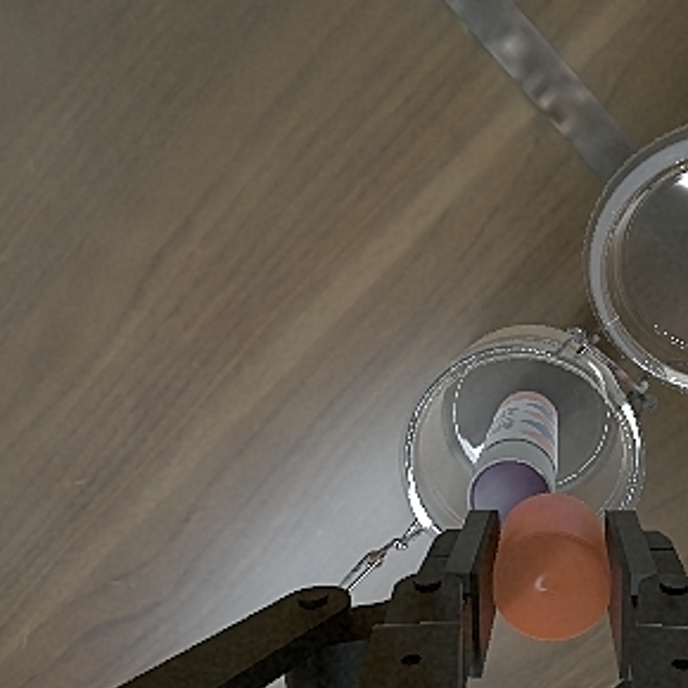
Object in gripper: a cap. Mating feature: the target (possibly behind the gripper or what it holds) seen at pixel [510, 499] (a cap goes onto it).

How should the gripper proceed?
Shift the cap 12.7 mm left and 3.2 mm toward the camera. Then slide it straight on.
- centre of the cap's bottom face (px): [552, 542]
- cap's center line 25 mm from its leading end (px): [551, 590]
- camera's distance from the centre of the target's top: 18.3 cm
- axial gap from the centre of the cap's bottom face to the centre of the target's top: 18.8 mm
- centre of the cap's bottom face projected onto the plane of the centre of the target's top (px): [553, 515]
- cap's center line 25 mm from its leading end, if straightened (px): [551, 589]
